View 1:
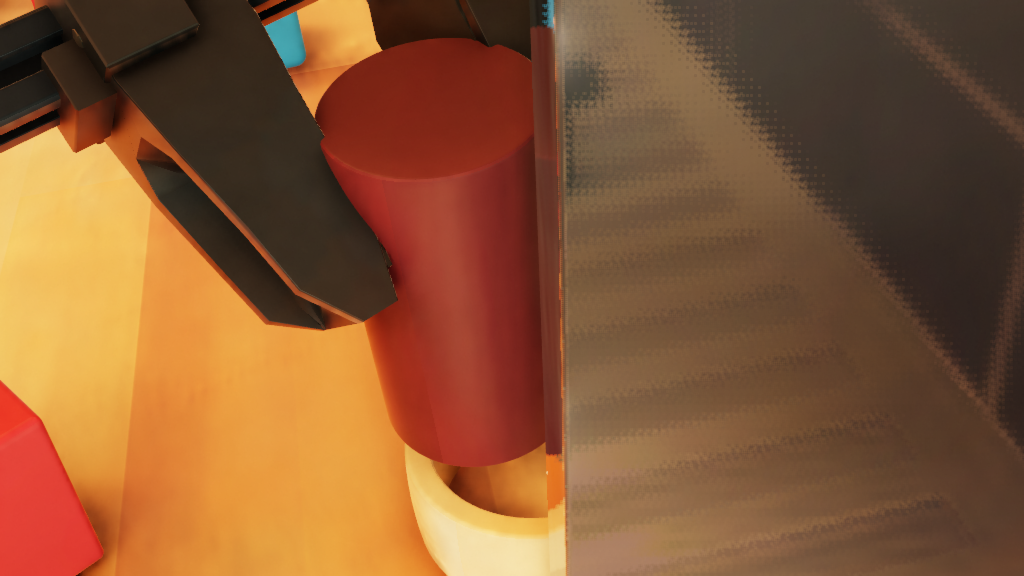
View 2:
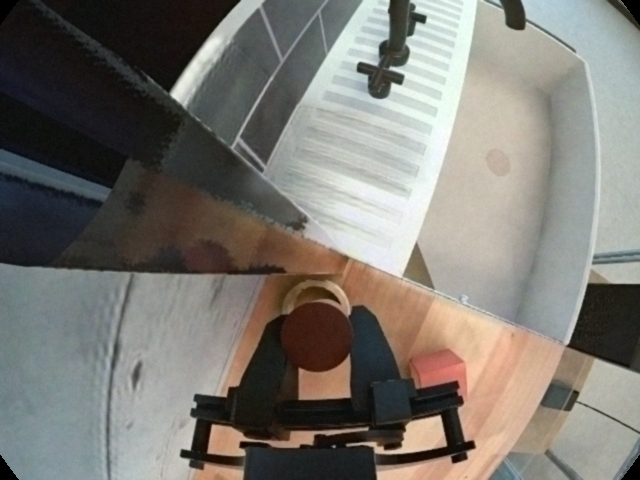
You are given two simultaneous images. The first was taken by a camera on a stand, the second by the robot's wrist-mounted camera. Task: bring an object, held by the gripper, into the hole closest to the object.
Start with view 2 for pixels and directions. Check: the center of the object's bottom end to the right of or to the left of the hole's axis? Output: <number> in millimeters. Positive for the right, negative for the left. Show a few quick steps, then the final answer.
Leading end at (324, 323), hole at (314, 313)
Gap along the axis ≈ 9.6 mm
Pushed straight in, it lands at (326, 319)
Its miss has a component of 11.5 px to the right
Scale that way ≈ 1.68 px/mm
Offset = 11.5 / 1.68 = 6.8 mm
Answer: 6.8
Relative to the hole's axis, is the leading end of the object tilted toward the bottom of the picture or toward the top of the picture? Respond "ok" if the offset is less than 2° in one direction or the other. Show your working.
Leading end at (324, 323)
50 mm back along its center line: (316, 337)
If it were straight, that would be at (308, 349)
The difference has a component of 12.2 px toward the top of the picture
At about 2.52 px/mm, that's 12.2 / 2.52 = 4.8 mm
Its tail end leans asin(4.8 / 50) = 6° that way, so its leading end points toward the bottom of the picture
Answer: down
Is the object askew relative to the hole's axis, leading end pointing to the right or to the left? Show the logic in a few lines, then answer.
Leading end at (324, 323)
50 mm back along its center line: (316, 337)
If it were straight, that would be at (308, 349)
The difference has a component of 7.7 px to the right
At about 2.66 px/mm, that's 7.7 / 2.66 = 2.9 mm
Its tail end leans asin(2.9 / 50) = 3° that way, so its leading end points to the left
Answer: left
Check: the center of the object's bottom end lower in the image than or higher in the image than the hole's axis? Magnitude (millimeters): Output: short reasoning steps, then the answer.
Leading end at (324, 323), hole at (314, 313)
Gap along the axis ≈ 9.6 mm
Pushed straight in, it lands at (326, 319)
Its miss has a component of 5.7 px toward the bottom of the picture
Scale that way ≈ 1.64 px/mm
Offset = 5.7 / 1.64 = 3.5 mm
Answer: 3.5 mm lower
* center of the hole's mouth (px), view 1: (539, 430)
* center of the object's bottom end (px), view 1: (480, 391)
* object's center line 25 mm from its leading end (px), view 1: (459, 266)
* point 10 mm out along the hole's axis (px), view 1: (533, 381)
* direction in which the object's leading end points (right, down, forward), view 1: [0.09, 0.70, 0.70]
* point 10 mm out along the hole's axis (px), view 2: (312, 316)
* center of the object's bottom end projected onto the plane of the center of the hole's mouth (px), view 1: (488, 438)
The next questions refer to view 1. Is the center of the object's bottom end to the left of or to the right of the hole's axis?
left
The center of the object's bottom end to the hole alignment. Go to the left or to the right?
right
